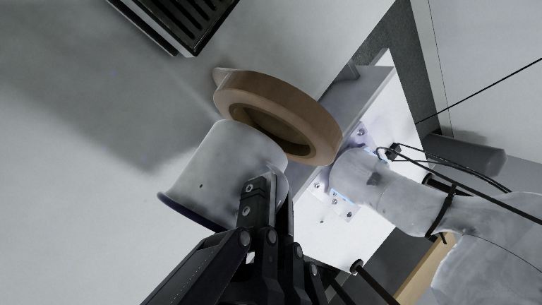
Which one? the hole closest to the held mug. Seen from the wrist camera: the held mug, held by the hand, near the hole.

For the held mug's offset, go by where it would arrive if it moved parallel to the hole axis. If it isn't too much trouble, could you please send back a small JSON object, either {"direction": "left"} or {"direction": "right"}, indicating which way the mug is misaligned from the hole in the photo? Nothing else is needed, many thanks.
{"direction": "left"}

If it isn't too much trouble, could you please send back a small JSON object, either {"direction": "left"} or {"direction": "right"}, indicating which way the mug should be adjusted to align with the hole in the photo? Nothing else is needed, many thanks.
{"direction": "right"}

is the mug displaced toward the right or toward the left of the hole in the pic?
toward the left

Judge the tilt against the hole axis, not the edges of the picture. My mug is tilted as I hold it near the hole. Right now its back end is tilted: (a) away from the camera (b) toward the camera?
b

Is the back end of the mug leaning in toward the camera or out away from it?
toward
